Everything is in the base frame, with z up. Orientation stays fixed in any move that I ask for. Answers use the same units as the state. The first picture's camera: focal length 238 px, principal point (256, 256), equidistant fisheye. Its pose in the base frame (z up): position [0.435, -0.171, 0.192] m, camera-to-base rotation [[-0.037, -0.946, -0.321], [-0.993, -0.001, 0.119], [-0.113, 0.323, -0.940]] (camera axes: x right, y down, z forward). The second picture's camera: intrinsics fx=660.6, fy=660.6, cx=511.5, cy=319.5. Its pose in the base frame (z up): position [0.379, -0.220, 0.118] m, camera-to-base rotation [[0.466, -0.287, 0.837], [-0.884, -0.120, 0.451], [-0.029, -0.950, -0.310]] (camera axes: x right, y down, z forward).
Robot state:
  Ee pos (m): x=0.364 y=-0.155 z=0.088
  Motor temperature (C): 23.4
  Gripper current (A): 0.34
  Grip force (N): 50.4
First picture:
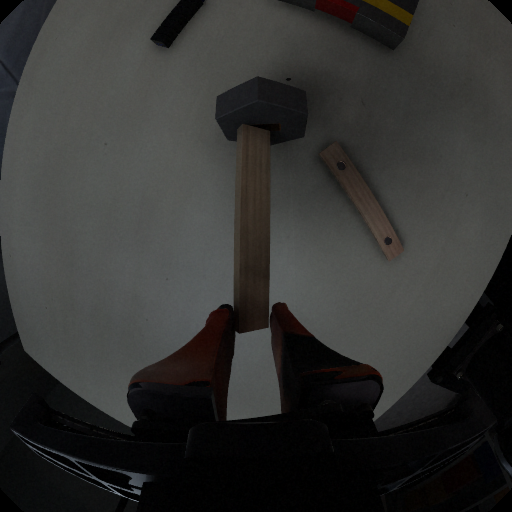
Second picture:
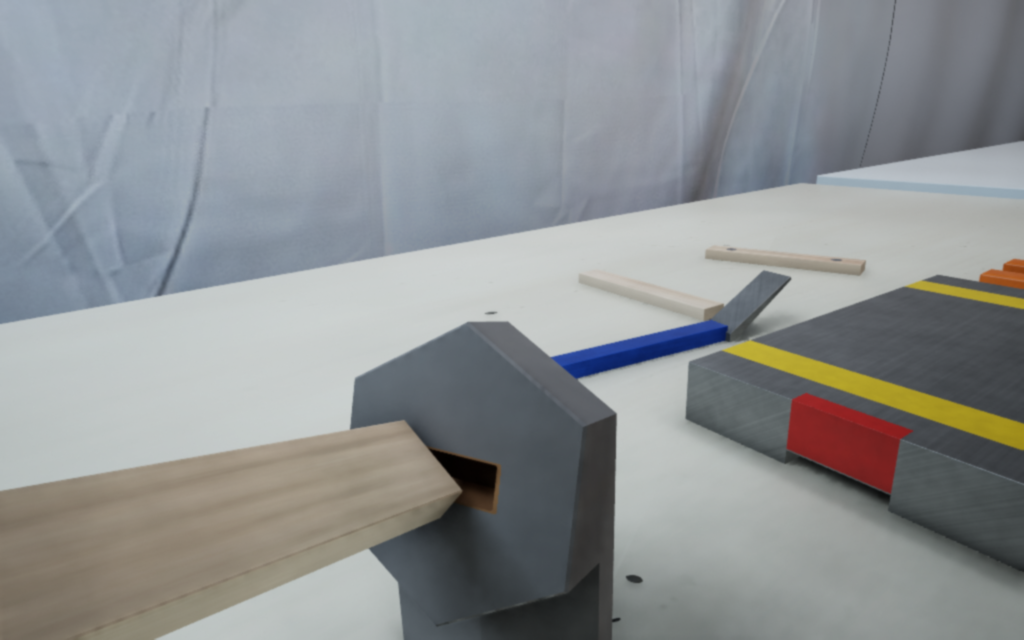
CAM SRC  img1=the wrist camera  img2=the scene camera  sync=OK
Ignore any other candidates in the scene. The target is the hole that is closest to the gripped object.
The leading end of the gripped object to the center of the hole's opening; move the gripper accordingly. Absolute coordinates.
x=0.365 y=-0.160 z=0.087
